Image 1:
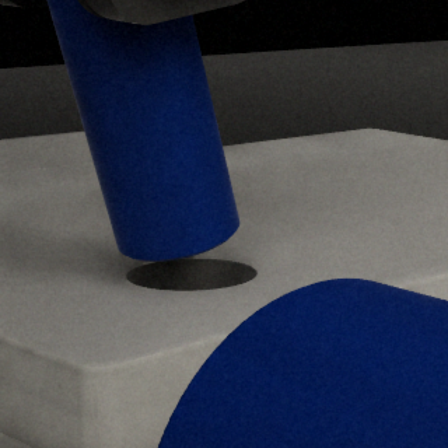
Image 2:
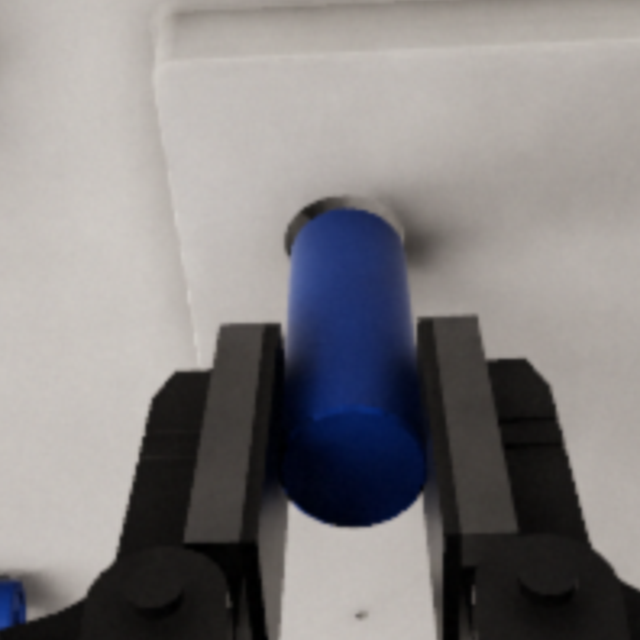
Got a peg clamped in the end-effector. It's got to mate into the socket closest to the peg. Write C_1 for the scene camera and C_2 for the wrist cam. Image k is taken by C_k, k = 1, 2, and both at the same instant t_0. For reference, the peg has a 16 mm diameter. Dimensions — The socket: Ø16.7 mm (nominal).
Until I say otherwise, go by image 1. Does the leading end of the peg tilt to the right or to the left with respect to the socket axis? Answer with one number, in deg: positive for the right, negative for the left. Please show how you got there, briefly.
Leading end at x=180, y=236
20 mm back along its center line: x=143, y=92
If it were straight, that would be at x=174, y=84
The difference has a component of 31.4 px to the left
At about 8.23 px/mm, that's 31.4 / 8.23 = 3.8 mm
Its back end leans asin(3.8 / 20) = 11° that way, so its leading end points to the right
Final answer: 11

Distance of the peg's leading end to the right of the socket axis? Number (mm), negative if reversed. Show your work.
Leading end at x=180, y=236, socket at x=192, y=273
Gap along the axis ≈ 5.3 mm
Pushed straight in, it lands at x=181, y=274
Its miss has a component of 11.0 px to the left
Scale that way ≈ 7.72 px/mm
Offset = 11.0 / 7.72 = 1.4 mm
Final answer: -1.4

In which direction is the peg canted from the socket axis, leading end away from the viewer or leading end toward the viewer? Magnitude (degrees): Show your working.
If it were straight, the peg would be seen about 77° from end-on
It's seen about 68° from end-on
Its back end leans 77 - 68 = 9° toward the viewer, so its leading end points away from the viewer
Final answer: 9 degrees away
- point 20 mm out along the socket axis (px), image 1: x=187, y=125
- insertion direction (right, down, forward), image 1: [-0.04, 0.96, 0.27]
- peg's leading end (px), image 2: x=347, y=258
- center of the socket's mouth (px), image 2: x=344, y=242
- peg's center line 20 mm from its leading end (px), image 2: x=349, y=331
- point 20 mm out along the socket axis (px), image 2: x=349, y=341
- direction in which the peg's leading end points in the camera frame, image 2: [0.00, -0.48, 0.88]
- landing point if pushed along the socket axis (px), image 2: x=346, y=234

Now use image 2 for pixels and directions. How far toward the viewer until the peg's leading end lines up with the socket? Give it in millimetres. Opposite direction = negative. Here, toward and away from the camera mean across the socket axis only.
-1.5

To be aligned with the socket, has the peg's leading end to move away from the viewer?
yes
